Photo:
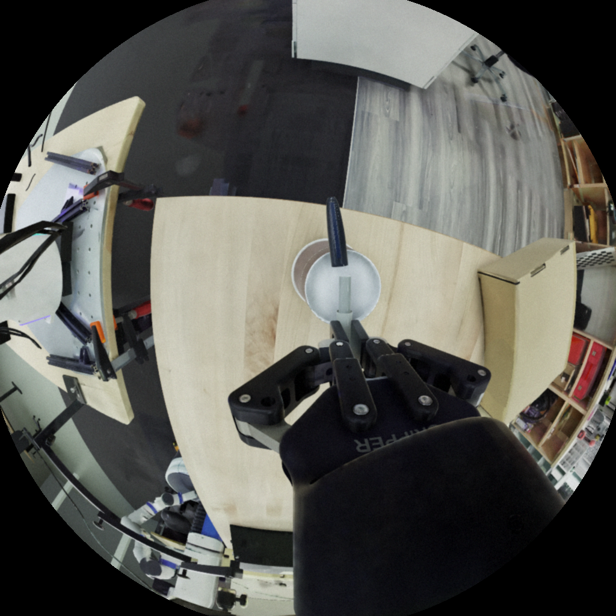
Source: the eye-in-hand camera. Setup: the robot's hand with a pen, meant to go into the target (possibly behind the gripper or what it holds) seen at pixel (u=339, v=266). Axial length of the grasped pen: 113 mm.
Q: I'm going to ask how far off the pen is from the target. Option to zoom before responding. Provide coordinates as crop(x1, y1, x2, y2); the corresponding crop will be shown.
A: crop(280, 220, 380, 320)
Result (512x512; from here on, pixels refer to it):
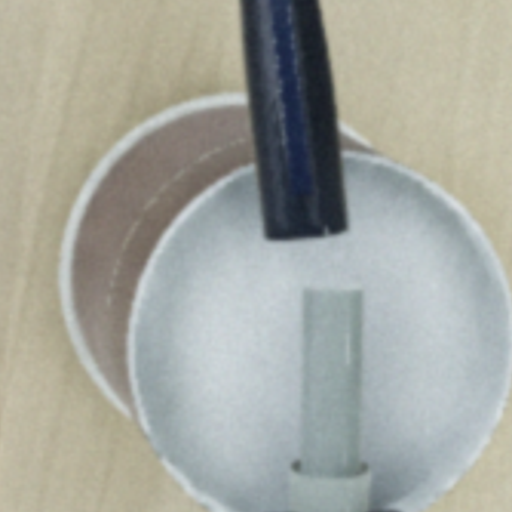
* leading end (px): (333, 286)
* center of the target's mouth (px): (306, 235)
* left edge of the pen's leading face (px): (301, 286)
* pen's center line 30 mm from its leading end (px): (329, 488)
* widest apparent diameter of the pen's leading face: 62 px
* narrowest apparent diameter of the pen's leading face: 8 px
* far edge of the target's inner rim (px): (306, 232)
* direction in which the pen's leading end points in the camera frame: [-0.02, -0.96, -0.27]
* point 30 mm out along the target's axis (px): (326, 439)

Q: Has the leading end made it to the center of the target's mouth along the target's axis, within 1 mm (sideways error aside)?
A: no
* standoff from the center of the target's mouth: 7.7 mm
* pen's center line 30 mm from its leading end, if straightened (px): (350, 487)
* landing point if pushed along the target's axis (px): (327, 233)

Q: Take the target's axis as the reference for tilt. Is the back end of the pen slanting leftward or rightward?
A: It slants leftward.

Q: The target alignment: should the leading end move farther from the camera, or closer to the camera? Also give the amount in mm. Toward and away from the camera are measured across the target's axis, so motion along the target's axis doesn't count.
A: Hard to tell from this view: somewhere between 12.0 mm closer and 9.0 mm farther. A closer look or another angle would help.

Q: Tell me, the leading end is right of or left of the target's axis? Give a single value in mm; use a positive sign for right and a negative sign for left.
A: +3.0

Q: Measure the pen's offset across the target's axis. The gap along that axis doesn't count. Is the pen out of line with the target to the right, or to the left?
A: right
